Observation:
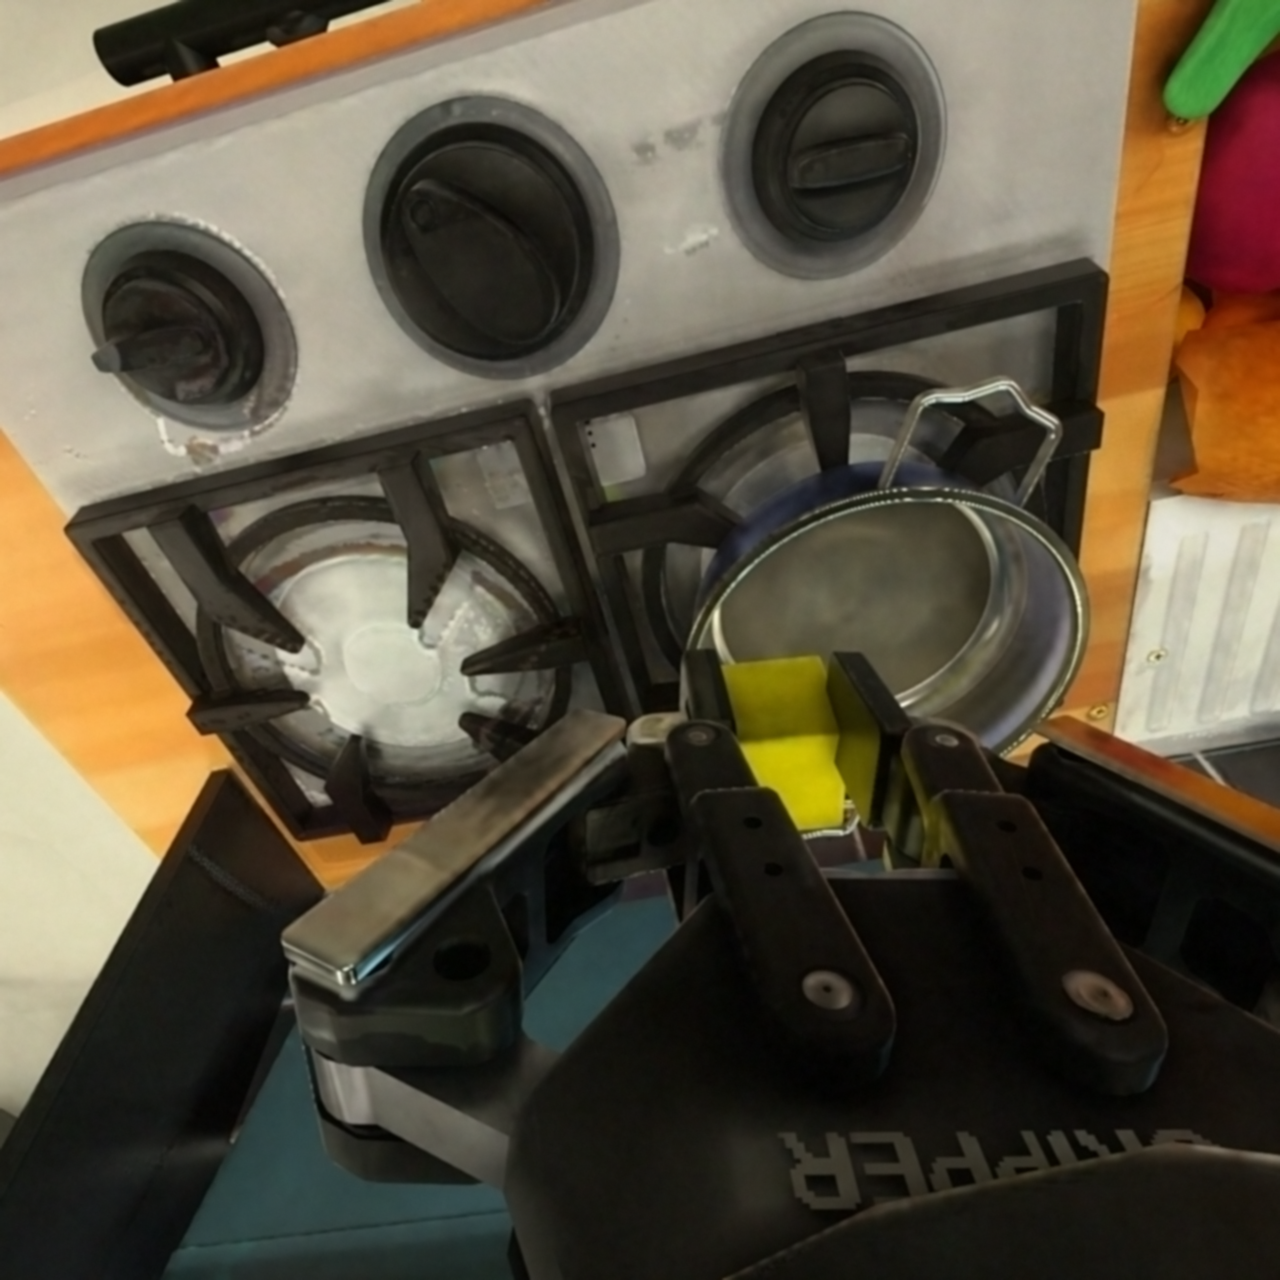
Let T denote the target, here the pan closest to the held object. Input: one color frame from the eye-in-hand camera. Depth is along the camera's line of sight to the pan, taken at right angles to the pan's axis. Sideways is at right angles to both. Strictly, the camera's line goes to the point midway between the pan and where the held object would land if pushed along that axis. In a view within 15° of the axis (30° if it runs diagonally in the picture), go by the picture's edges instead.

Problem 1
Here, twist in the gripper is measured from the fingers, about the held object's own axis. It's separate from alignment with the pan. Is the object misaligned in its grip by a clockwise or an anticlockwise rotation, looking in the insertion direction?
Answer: Anticlockwise

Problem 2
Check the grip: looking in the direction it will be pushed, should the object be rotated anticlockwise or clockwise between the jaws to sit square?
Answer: It should be rotated clockwise between the jaws.

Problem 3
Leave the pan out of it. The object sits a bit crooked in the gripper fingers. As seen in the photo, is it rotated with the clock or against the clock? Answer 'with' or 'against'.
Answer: against

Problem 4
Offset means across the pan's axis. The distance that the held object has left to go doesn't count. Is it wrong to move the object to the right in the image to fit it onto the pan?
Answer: No

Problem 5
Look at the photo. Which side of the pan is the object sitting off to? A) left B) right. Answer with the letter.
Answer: A
